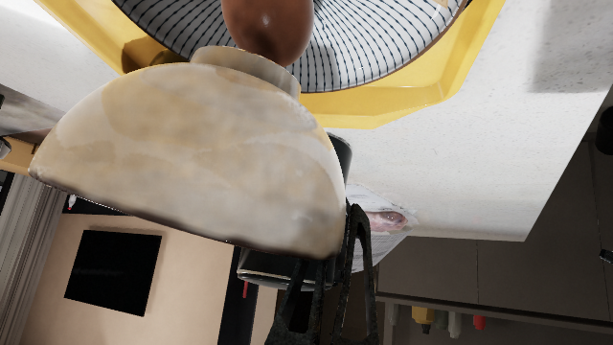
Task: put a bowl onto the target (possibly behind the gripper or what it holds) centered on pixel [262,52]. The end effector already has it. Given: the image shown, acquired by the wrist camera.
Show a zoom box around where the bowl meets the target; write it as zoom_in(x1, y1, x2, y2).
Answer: zoom_in(130, 0, 410, 280)
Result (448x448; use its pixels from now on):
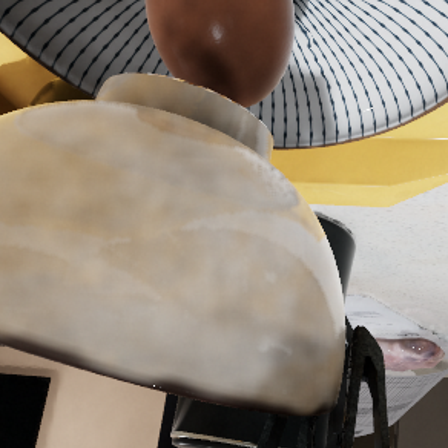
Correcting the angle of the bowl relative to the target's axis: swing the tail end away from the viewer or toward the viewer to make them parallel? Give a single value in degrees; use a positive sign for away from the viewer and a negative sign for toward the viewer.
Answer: -11
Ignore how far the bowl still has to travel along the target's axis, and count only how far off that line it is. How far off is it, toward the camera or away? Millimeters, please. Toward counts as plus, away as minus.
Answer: +5.4 mm
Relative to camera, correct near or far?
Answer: Far
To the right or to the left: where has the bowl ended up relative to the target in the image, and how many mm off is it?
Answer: To the left, 4.2 mm
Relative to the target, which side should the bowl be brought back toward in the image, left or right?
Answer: Right
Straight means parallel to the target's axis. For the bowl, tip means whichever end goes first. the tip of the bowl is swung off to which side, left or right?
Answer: right
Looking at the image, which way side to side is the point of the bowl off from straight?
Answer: Right
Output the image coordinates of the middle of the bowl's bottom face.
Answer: (190, 116)
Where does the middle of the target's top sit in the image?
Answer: (212, 83)
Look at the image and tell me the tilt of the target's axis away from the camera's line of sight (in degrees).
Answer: 56 deg
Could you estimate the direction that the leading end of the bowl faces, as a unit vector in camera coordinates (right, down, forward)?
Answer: [0.24, -0.96, 0.11]
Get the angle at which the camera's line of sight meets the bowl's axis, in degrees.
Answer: 71 deg
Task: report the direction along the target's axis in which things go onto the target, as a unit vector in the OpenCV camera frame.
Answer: [0.12, -0.95, 0.29]
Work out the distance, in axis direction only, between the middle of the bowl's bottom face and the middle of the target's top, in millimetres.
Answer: 15.1 mm
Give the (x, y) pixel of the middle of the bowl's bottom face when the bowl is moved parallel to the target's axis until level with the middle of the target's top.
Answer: (199, 68)
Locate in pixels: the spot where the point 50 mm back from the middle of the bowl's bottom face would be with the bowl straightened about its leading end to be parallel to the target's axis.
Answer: (157, 294)
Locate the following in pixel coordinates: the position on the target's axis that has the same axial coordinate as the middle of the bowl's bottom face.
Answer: (203, 129)
